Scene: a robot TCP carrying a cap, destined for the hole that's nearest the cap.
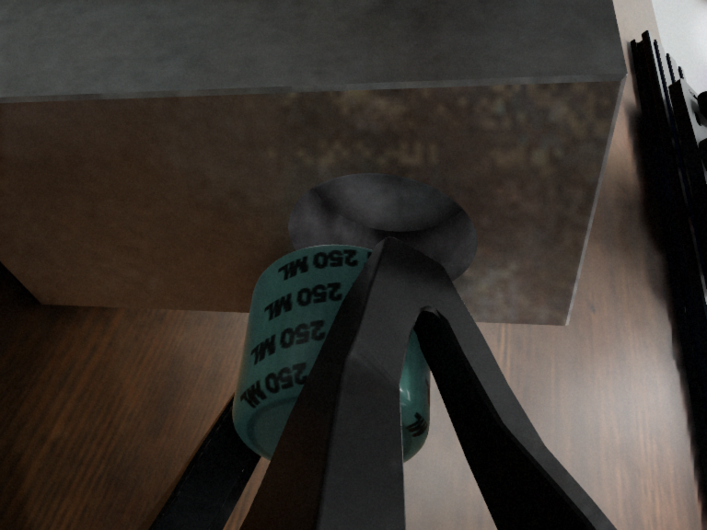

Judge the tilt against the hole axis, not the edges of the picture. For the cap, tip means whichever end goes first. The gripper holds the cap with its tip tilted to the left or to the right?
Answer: The tip is tilted to the left.
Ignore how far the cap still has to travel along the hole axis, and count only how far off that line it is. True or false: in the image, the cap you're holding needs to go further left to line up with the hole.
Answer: False
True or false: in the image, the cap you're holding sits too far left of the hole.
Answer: True
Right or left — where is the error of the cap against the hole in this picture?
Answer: Left
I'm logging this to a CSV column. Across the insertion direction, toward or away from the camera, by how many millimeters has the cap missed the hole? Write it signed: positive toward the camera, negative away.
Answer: -12.0
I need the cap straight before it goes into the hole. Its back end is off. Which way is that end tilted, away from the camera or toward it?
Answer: Toward the camera.
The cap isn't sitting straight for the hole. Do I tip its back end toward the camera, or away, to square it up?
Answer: Away
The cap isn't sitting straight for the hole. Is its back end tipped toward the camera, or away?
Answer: Toward
